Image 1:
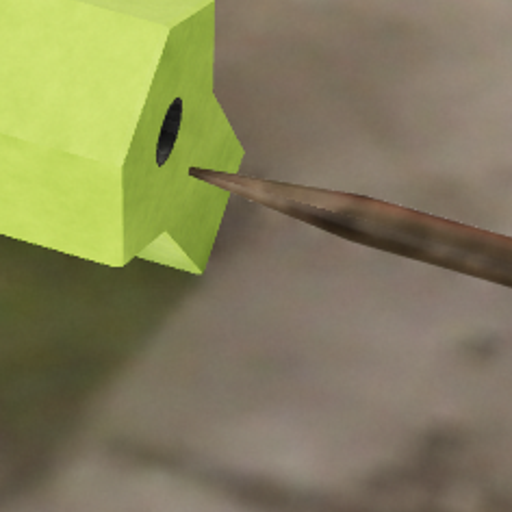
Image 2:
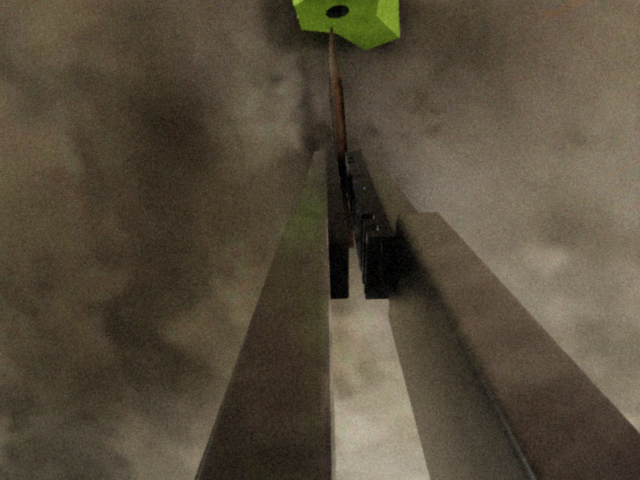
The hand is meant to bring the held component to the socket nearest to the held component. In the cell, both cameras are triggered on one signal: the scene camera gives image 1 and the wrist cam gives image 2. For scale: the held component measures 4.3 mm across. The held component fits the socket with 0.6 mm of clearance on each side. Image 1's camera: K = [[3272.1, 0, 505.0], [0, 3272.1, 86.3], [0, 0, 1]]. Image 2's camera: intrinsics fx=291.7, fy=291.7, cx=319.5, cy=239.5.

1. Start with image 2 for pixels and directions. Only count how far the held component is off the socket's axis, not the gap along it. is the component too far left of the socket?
yes
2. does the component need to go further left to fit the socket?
no
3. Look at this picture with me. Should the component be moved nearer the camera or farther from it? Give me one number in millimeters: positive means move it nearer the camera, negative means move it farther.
+1.9 mm
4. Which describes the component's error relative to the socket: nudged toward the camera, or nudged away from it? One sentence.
It's nudged away from the camera.
